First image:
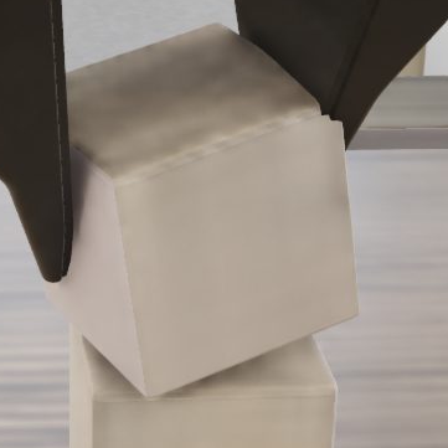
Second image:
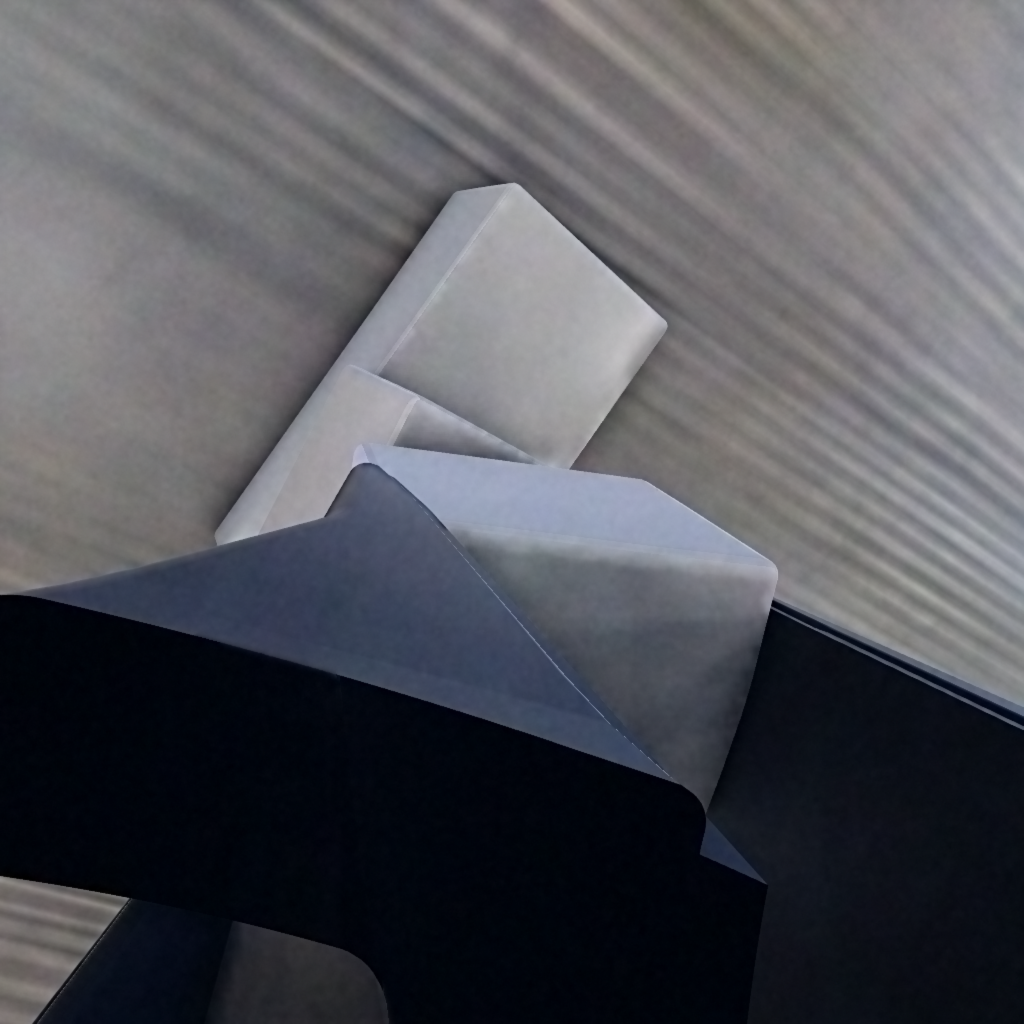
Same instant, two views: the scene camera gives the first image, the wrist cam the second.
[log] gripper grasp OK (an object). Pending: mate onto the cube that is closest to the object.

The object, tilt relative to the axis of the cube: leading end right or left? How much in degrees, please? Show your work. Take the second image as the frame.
Leading end at (482, 606)
10 mm back along its center line: (502, 643)
If it were straight, that would be at (521, 644)
The difference has a component of 18.1 px left
At about 10.58 px/mm, that's 18.1 / 10.58 = 1.7 mm
Its rear end leans asin(1.7 / 10) = 10° that way, so its leading end points right
=> right, 10°
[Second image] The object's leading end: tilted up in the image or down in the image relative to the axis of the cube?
down
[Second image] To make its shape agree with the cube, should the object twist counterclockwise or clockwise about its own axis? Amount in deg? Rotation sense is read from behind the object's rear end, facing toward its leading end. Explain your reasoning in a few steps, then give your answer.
Across its leading end, its midline runs from (332, 590) to (621, 621)
Matched to the cube, that would run from (348, 542) to (604, 665)
So it's rolled about 20° counterclockwise
=> clockwise, 20°
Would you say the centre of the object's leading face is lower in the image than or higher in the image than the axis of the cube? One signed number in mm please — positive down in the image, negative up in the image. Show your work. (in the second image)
Leading end at (482, 606), cube at (471, 589)
Gap along the axis ≈ 3.9 mm
Pushed straight on, it lands at (468, 593)
Its miss has a component of 3.7 px down in the image
Scale that way ≈ 9.28 px/mm
Offset = 3.7 / 9.28 = 0.4 mm
=> 0.4
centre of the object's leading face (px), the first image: (199, 306)
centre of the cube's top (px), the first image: (198, 333)
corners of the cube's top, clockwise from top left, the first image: (68, 284), (295, 277), (340, 385), (91, 394)
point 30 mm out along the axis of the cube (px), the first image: (208, 103)
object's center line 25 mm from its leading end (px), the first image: (174, 122)
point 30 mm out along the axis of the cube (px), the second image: (608, 719)
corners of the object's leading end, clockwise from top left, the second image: (355, 437), (651, 480), (592, 754), (310, 734)
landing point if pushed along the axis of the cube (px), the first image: (198, 335)
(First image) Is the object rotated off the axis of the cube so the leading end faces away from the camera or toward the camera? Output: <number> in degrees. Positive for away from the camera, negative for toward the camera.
5
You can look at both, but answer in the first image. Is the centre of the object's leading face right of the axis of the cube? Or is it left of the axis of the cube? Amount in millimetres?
0.0 mm
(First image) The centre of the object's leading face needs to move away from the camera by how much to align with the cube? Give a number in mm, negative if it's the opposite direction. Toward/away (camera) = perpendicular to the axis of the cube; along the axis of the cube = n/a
0.5
